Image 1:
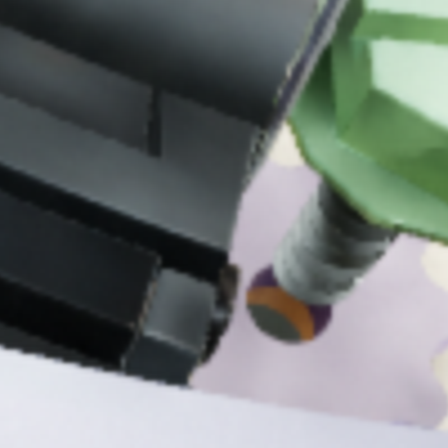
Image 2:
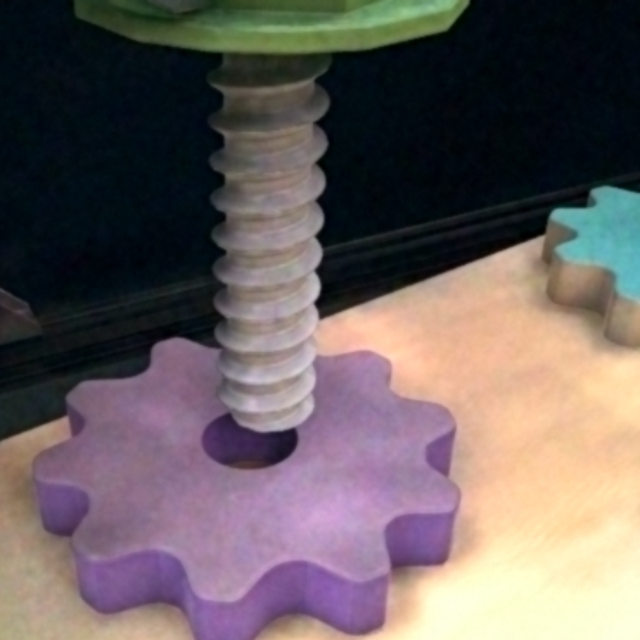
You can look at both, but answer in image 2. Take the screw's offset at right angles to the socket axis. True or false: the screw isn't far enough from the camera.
True
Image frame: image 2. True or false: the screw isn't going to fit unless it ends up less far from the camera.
False
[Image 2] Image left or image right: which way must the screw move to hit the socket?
Image left
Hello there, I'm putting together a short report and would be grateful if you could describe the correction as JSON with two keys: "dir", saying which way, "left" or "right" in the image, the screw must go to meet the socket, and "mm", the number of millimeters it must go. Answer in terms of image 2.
{"dir": "left", "mm": 2.5}
